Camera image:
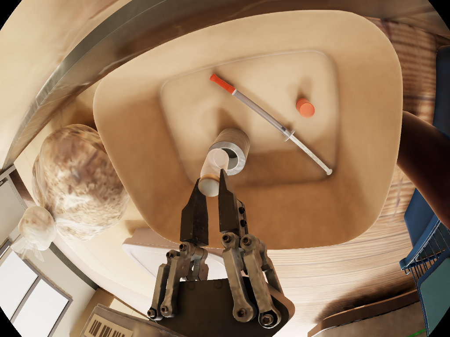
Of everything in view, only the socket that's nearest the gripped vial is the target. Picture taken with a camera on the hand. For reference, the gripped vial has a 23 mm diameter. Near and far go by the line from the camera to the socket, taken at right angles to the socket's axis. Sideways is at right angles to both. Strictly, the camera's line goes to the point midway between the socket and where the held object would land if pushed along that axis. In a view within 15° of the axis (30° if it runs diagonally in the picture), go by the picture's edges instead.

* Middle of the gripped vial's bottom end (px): (218, 157)
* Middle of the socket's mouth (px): (225, 159)
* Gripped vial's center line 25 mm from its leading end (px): (214, 170)
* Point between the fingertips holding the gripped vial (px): (211, 174)
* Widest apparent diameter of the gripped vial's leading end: 22 px
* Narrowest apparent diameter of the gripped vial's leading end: 19 px
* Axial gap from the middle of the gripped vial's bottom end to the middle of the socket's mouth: 3 mm
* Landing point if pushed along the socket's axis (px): (218, 156)
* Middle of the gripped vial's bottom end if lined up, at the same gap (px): (225, 160)
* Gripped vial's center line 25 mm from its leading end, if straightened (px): (211, 170)

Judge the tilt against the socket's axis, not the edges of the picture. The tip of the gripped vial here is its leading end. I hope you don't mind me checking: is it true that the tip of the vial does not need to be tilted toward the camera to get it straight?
No

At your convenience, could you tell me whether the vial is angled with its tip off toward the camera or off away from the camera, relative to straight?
Away

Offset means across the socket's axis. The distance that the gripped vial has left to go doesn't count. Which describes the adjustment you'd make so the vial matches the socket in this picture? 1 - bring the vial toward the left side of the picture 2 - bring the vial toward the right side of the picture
2

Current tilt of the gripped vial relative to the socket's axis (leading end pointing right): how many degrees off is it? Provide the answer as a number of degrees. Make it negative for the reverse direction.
-6

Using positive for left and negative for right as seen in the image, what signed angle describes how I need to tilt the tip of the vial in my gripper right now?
-6°
